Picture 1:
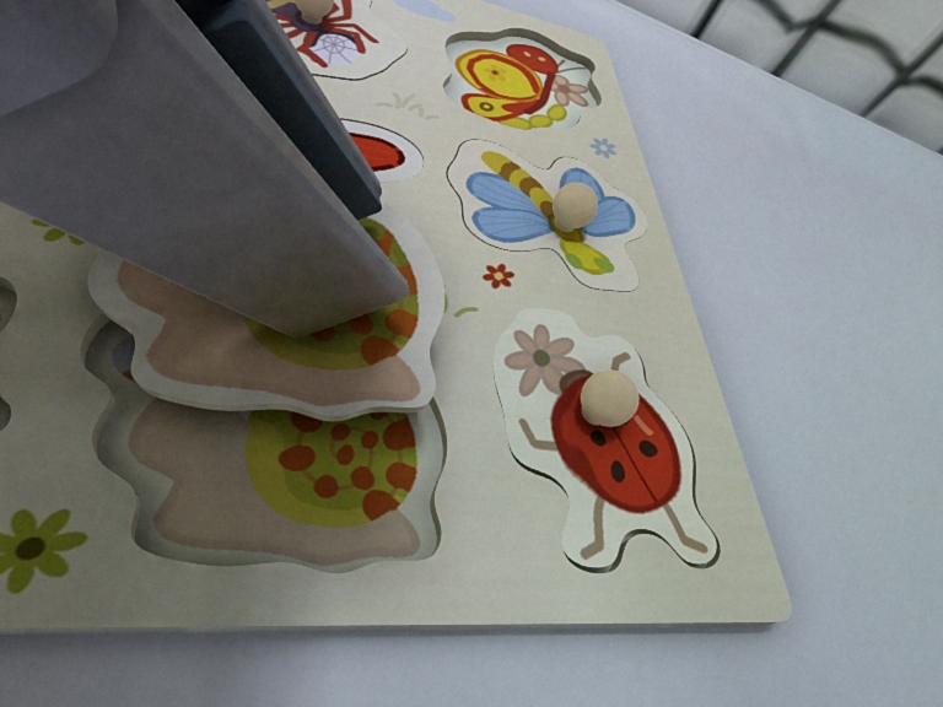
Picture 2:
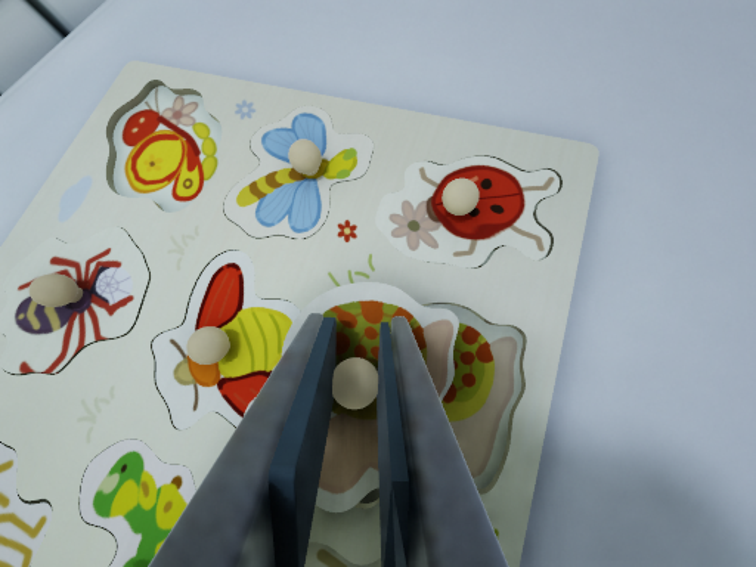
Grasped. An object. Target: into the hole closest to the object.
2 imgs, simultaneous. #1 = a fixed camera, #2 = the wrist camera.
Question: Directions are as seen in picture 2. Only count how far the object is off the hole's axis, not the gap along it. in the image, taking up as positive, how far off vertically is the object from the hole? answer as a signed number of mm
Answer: +3 mm
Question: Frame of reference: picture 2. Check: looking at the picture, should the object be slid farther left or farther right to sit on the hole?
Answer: Farther right
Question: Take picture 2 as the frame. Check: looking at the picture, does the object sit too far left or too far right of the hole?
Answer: Too far left
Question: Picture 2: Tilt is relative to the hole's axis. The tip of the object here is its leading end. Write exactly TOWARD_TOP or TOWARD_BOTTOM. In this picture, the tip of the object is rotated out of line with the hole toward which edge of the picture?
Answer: TOWARD_TOP
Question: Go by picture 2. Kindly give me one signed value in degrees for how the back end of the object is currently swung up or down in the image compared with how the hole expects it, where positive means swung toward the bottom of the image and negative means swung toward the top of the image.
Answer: +6.6°
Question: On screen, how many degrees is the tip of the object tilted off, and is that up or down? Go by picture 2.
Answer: 6.6°, up
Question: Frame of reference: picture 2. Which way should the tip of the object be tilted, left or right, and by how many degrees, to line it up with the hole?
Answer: Right, 8.8 degrees
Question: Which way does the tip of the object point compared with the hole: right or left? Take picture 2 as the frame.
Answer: Left
